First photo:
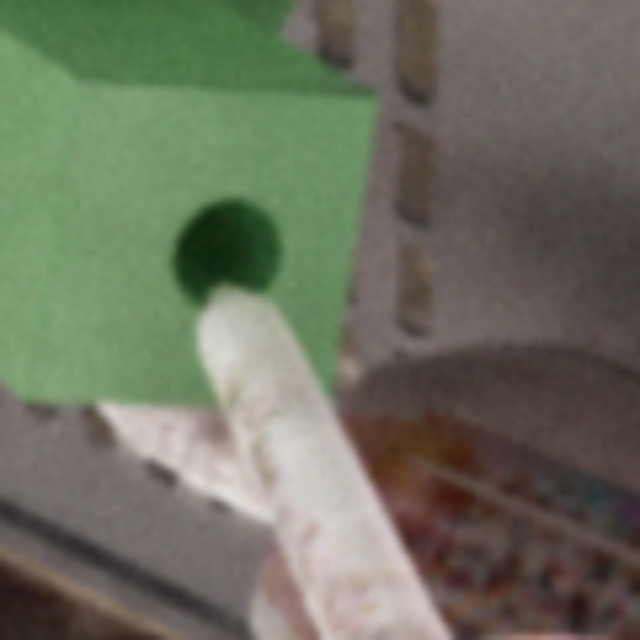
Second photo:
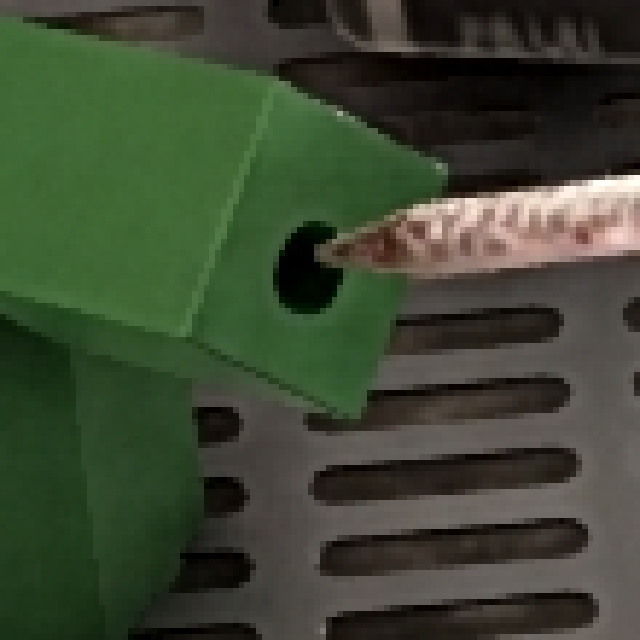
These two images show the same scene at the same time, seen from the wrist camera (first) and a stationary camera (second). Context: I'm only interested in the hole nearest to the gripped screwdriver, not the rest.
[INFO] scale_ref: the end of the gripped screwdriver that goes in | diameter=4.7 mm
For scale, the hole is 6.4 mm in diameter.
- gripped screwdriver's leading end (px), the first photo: (222, 294)
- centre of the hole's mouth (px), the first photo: (227, 256)
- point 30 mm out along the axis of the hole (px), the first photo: (474, 425)
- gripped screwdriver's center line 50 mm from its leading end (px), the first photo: (358, 584)
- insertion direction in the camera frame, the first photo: [-0.28, -0.26, 0.92]
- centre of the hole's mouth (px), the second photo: (310, 269)
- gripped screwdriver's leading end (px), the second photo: (321, 254)
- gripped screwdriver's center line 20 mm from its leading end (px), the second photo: (567, 222)
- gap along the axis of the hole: 2 mm
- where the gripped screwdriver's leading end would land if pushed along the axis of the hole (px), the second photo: (299, 249)
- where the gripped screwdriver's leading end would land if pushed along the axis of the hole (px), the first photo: (208, 284)
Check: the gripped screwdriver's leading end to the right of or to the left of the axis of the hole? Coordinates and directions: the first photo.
left
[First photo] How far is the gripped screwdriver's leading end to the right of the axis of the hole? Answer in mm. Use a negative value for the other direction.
-1
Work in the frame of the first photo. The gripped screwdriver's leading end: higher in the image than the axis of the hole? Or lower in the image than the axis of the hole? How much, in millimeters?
lower, 2 mm
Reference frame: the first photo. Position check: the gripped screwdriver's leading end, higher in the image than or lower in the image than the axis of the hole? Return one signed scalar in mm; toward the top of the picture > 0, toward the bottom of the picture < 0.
-2
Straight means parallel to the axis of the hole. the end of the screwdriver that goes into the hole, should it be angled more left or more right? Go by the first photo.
left
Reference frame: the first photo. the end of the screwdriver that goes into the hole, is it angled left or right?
right
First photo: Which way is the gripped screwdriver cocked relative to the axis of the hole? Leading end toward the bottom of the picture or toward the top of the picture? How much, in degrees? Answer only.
down, 2°
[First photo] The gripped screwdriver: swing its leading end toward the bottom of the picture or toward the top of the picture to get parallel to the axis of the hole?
up
